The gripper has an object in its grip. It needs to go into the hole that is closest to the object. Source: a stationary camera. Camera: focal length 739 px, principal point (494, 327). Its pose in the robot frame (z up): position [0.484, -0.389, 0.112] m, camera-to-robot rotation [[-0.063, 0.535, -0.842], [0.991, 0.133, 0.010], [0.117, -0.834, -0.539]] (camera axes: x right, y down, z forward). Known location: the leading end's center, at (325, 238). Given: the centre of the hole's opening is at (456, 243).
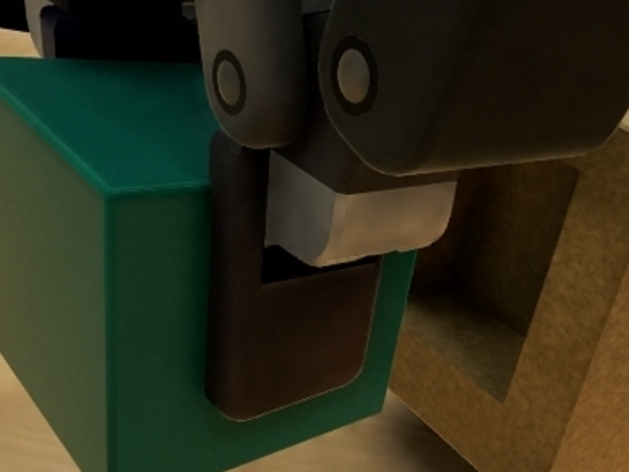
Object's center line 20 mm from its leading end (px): (215, 255)
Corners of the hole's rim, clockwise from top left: (412, 89), (581, 171), (503, 406), (366, 296)
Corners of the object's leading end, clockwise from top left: (268, 63), (439, 165), (383, 415), (246, 290)
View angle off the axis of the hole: 47°
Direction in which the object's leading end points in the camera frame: [0.68, -0.21, 0.71]
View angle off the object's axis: 56°
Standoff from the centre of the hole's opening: 29.4 mm
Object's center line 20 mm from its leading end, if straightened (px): (211, 242)
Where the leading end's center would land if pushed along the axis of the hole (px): (453, 234)
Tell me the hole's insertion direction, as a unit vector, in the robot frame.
[-0.70, 0.69, -0.20]
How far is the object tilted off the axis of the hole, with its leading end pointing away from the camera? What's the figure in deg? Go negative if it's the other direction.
1
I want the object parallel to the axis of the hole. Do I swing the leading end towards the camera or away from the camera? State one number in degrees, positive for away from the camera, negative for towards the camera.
-1
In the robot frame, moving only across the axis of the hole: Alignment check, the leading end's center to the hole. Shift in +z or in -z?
-z
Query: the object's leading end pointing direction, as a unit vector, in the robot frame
[-0.75, 0.65, -0.12]
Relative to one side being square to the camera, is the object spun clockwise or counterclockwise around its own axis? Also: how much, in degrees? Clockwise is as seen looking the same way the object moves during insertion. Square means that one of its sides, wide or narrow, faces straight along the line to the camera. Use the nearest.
31° clockwise
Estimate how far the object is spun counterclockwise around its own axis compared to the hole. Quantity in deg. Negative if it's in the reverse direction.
-3
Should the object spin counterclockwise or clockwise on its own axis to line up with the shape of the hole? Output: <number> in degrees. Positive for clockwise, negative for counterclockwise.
-3
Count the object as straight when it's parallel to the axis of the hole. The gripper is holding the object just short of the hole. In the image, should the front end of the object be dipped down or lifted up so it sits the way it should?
down
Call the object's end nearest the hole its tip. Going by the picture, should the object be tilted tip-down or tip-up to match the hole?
tip-down
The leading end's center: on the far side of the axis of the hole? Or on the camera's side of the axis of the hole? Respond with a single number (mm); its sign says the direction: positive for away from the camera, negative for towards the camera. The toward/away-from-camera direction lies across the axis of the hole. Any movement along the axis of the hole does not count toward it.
0.9
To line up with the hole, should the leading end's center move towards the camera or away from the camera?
Towards
